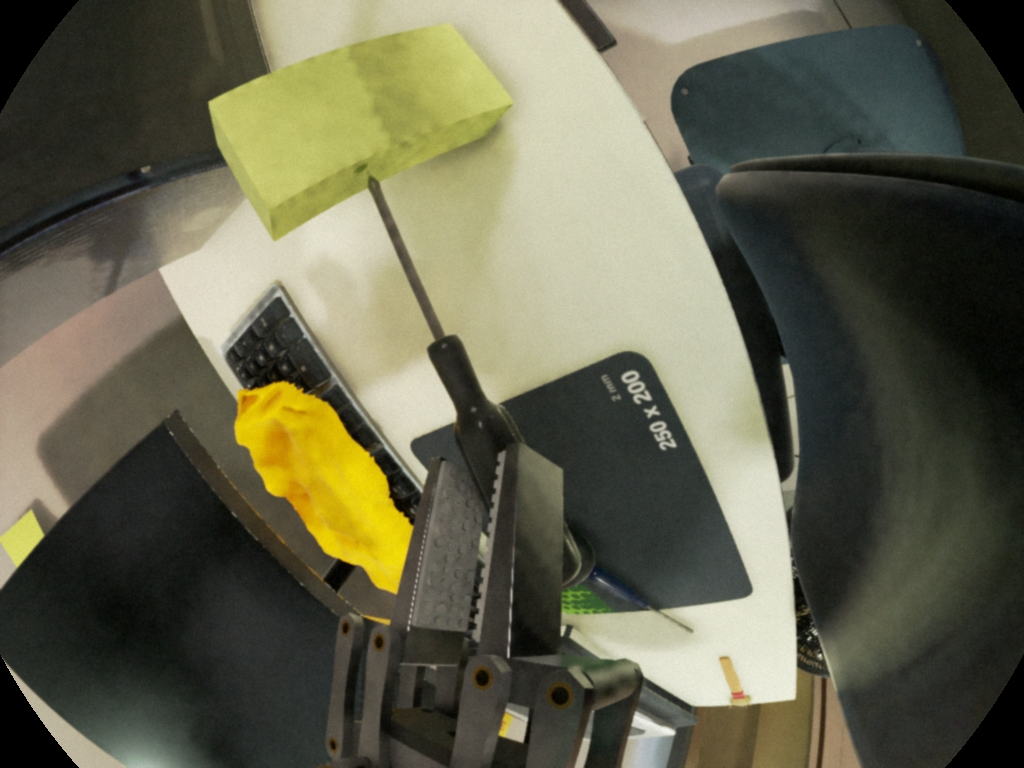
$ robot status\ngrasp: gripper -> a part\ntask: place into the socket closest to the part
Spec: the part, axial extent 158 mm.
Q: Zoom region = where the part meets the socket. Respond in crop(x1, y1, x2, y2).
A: crop(330, 130, 440, 240)
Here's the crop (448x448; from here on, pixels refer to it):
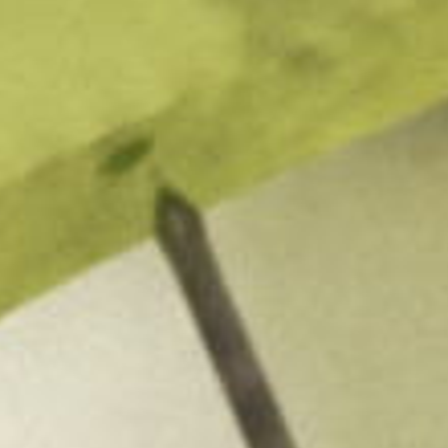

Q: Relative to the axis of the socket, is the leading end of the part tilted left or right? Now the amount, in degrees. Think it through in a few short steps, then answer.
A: Leading end at [151, 161]
20 mm back along its center line: [233, 358]
If it were straight, that would be at [277, 344]
The difference has a component of 43.6 px left
At about 12.49 px/mm, that's 43.6 / 12.49 = 3.5 mm
Its tail end leans asin(3.5 / 20) = 10° that way, so its leading end points right
=> 10° right

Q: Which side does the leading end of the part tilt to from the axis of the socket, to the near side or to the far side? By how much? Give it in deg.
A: 8° to the far side

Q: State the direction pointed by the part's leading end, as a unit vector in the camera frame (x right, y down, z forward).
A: [-0.41, -0.90, -0.14]

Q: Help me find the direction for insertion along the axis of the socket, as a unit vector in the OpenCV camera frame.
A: [-0.54, -0.79, -0.28]

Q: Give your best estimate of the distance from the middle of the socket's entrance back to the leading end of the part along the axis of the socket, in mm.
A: 1.7

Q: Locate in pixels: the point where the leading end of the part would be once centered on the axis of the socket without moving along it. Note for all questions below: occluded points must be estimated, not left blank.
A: [135, 172]

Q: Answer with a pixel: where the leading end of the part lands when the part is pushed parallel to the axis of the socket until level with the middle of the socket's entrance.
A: [141, 147]

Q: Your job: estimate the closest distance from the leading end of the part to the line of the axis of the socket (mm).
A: 1.6
